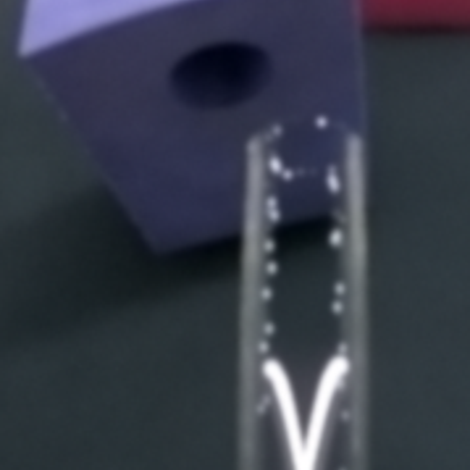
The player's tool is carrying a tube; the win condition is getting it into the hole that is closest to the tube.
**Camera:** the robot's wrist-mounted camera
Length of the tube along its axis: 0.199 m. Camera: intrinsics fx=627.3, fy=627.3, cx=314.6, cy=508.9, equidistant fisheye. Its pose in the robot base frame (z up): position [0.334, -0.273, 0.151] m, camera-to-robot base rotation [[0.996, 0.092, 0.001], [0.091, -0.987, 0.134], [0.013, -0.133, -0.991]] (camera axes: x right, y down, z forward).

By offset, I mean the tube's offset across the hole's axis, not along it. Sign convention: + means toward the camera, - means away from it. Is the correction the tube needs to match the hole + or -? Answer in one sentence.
The correction is +.
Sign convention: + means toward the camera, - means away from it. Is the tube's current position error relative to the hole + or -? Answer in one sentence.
The error is -.
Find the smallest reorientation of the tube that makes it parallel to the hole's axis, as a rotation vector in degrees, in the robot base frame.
[0, 0, 10]
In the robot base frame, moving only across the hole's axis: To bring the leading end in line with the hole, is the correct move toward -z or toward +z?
+z
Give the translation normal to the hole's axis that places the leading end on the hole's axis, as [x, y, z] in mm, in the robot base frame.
[-13.0, -3.6, 6.0]
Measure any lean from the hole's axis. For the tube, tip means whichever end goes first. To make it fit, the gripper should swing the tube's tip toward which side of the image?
Left
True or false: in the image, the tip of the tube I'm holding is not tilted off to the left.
True
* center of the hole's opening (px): (221, 76)
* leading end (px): (305, 146)
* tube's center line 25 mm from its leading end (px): (304, 254)
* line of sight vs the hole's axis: 42.2 degrees
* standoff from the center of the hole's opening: 17.0 mm
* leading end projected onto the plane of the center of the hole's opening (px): (291, 87)
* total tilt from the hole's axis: 10.0 degrees
